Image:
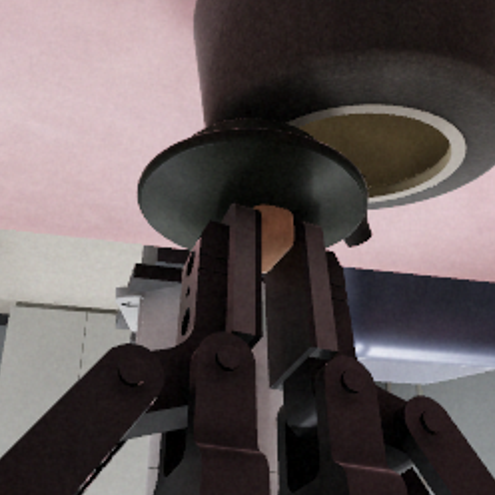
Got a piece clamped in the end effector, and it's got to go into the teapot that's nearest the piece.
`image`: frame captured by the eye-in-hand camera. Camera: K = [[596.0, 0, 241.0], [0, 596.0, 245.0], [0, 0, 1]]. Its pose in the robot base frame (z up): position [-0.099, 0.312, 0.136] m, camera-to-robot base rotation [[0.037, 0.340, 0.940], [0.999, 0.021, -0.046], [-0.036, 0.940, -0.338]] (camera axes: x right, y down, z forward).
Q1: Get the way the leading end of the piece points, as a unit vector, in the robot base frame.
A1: [0.16, -0.01, -0.99]

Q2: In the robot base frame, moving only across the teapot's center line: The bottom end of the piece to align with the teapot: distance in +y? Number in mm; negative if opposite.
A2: 29.4

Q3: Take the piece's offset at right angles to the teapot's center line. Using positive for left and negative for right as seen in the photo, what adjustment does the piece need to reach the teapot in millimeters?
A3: -28.9 mm

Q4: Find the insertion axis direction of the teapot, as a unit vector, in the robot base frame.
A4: [0.00, 0.00, -1.00]

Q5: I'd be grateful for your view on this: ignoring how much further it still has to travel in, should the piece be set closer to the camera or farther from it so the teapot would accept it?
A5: farther

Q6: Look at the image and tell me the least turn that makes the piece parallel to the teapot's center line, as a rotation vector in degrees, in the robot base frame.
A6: [0, 9, 0]

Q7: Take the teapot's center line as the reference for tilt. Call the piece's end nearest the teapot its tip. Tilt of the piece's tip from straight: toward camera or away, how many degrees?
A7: Away, 8.9°

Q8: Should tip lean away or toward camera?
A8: toward

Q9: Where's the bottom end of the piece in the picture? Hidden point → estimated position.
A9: (253, 169)

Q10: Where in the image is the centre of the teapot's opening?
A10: (357, 162)

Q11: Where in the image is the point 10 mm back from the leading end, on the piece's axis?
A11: (252, 199)

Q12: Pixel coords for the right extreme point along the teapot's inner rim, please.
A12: (450, 161)

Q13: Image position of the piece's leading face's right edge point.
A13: (330, 167)

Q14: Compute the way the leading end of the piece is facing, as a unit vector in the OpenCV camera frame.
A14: [0.04, -0.88, 0.48]

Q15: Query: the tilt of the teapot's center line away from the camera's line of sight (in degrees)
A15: 62.4°

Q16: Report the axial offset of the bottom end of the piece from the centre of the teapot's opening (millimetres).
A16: 5.9 mm

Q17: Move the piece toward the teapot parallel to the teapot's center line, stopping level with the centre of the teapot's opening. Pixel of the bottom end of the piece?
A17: (253, 149)
